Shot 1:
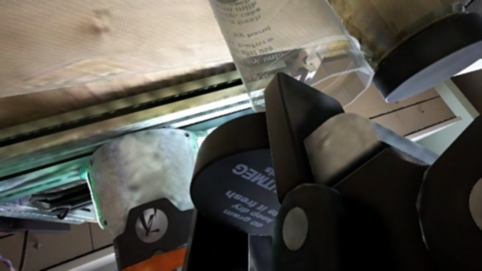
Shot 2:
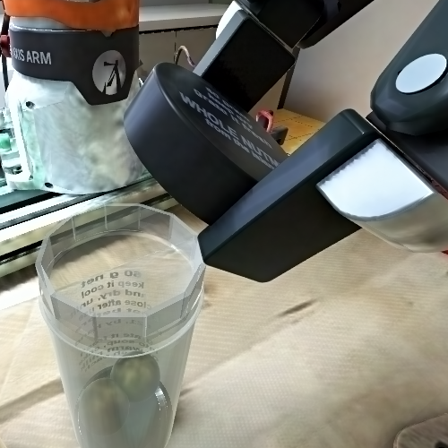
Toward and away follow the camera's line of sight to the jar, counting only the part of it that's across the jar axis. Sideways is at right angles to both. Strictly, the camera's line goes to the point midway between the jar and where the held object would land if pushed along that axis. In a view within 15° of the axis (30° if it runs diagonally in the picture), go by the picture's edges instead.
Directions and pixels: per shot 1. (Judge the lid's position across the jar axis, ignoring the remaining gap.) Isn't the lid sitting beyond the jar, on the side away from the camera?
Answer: No
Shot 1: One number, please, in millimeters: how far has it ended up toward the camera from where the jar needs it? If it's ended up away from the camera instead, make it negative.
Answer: +10 mm
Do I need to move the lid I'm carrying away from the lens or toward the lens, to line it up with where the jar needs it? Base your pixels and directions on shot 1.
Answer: I need to move it away from the lens.
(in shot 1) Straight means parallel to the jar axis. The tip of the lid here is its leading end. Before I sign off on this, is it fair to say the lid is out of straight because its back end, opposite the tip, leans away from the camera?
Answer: No
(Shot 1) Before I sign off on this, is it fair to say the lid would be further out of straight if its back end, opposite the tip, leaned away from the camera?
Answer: No
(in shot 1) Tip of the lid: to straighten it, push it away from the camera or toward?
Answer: Toward
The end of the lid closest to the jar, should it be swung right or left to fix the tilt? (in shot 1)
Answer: It should be swung left.
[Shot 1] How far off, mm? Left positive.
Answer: 25 mm
